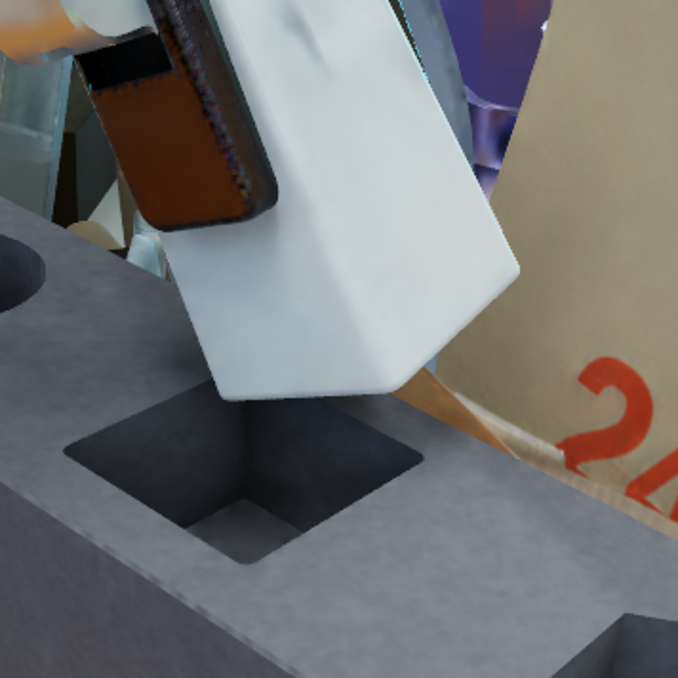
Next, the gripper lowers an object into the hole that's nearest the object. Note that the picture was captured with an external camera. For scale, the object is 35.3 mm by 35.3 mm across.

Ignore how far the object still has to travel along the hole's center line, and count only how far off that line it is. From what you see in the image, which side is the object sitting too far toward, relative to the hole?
The right
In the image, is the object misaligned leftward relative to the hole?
No
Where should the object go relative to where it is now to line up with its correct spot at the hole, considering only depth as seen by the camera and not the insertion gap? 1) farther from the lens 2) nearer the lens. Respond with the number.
2
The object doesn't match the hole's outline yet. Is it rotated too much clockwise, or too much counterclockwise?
It's rotated too much counterclockwise.
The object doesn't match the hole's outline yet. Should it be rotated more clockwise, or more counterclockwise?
It should be rotated more clockwise.
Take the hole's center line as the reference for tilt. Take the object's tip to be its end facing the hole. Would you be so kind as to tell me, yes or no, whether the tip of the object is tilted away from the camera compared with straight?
No
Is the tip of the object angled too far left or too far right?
Too far right
